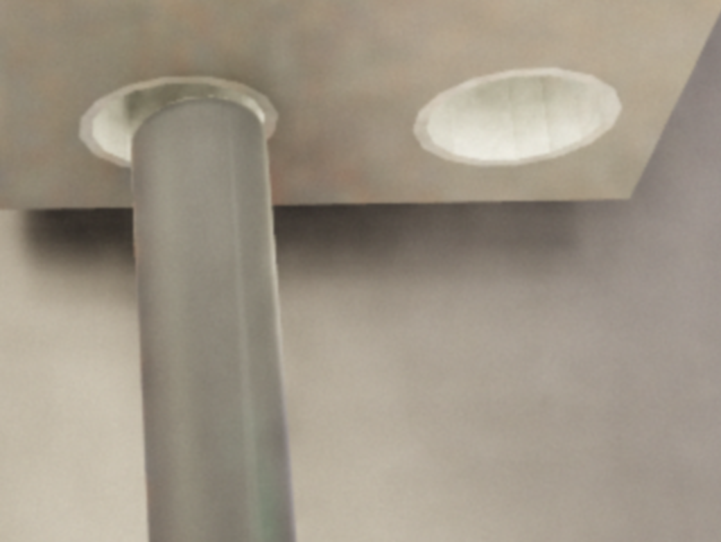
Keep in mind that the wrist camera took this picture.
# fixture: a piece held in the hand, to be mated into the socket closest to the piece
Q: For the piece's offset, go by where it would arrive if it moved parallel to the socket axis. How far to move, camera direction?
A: 1.7 mm away from the camera.

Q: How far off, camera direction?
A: 1.7 mm too close to the camera.

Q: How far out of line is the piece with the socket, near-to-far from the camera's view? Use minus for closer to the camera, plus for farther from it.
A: -1.7 mm

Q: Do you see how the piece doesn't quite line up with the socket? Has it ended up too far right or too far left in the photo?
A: It's ended up too far right.

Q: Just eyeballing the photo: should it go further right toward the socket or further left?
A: It should go further left.
